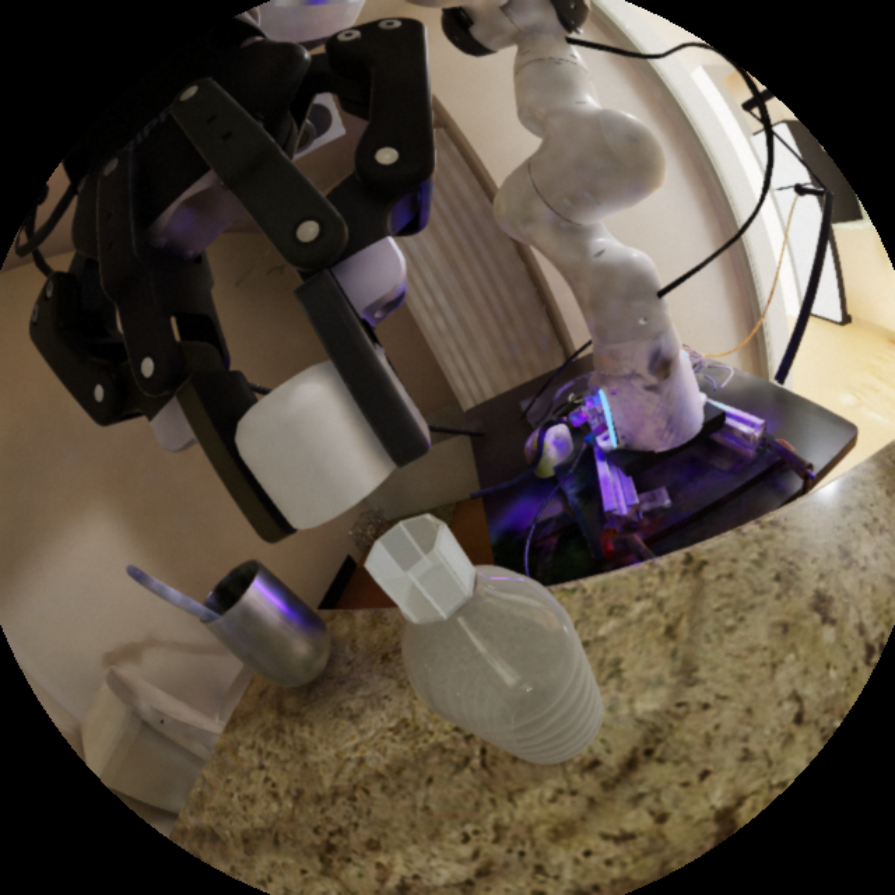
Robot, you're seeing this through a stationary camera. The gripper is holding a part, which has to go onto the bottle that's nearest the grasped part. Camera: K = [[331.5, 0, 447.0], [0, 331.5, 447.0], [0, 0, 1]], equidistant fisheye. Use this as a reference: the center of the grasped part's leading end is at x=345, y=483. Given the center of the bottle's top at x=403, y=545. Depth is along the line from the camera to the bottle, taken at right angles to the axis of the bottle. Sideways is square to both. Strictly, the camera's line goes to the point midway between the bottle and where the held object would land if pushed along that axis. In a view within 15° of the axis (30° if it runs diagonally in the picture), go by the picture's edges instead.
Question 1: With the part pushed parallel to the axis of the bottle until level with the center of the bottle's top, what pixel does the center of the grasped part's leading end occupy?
x=401, y=557

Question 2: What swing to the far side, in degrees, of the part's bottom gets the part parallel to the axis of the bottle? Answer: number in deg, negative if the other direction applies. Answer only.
1

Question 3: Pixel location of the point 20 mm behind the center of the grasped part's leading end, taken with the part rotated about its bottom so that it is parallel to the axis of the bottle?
x=291, y=401

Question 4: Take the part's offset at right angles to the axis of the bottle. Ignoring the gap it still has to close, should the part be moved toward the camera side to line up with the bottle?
No

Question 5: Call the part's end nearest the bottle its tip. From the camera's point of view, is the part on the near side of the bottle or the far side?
The near side.

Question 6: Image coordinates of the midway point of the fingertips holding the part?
x=351, y=486

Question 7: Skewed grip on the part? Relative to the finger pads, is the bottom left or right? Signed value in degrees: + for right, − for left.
0

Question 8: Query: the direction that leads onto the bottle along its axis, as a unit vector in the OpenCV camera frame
[0.45, 0.82, 0.35]

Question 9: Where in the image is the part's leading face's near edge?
x=358, y=503

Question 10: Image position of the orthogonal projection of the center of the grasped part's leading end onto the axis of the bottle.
x=351, y=473

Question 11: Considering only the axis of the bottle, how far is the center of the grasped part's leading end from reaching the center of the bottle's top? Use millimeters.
22.4 mm

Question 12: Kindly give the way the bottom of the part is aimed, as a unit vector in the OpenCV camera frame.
[0.47, 0.81, 0.34]

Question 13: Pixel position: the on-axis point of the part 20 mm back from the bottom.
x=291, y=402

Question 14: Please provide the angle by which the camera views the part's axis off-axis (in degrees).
74 degrees

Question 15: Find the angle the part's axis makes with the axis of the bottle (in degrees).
1 degree
